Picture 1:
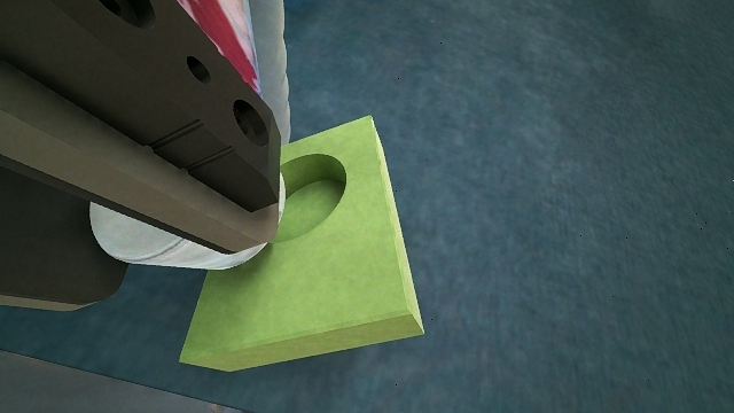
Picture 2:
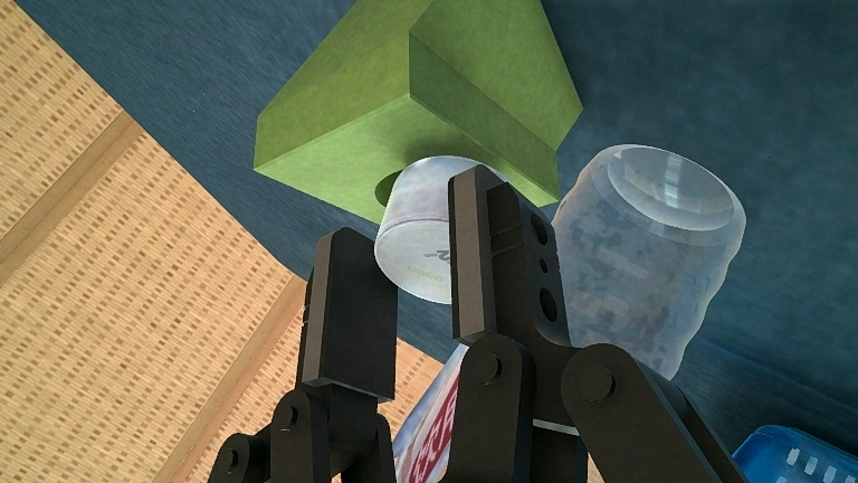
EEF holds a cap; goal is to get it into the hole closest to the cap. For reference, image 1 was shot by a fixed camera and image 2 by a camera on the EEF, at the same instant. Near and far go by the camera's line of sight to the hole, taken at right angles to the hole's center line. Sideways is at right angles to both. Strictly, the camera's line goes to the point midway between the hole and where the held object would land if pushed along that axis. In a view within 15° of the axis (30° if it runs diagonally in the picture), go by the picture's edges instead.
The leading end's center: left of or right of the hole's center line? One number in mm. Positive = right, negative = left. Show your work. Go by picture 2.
Leading end at [457, 200], hole at [435, 193]
Gap along the axis ≈ 8.7 mm
Pushed straight in, it lands at [455, 170]
Its miss has a component of 20.7 px right
Scale that way ≈ 3.69 px/mm
Offset = 20.7 / 3.69 = 5.6 mm
=> 5.6
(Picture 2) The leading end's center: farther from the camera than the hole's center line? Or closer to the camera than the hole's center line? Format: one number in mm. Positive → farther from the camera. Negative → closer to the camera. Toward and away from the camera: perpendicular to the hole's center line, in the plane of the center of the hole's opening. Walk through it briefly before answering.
Picture 2: leading end at [457, 200], hole at [435, 193]
Picture 1: leading end at [232, 206], hole at [293, 193]
Let g be the gap along the axis, d the offset away from picture 2's camera, and s the offset to the right in picture 2
s ≈ 5.6 mm
In picture 2 it looks 2.0 mm out along the axis: 0.9 g + 0.43 d - 0.01 s = 2.0
In picture 1 it looks -14.7 mm across the axis (right is positive): 0.92 d - 0.4 s = -14.7
Solving: g = 8.8 mm, d = -13.5 mm
=> -13.5
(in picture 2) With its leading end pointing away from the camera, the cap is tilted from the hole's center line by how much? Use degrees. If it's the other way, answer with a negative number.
18
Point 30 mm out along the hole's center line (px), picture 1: [223, 106]
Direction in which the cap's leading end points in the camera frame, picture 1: [0.26, 0.28, 0.92]
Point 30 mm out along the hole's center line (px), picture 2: [439, 296]
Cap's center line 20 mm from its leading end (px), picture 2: [442, 262]
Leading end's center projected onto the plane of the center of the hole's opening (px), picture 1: [253, 224]
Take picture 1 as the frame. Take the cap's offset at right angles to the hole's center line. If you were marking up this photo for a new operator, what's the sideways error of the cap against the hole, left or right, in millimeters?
Left, 14.7 mm
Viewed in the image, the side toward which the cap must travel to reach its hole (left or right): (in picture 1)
Right
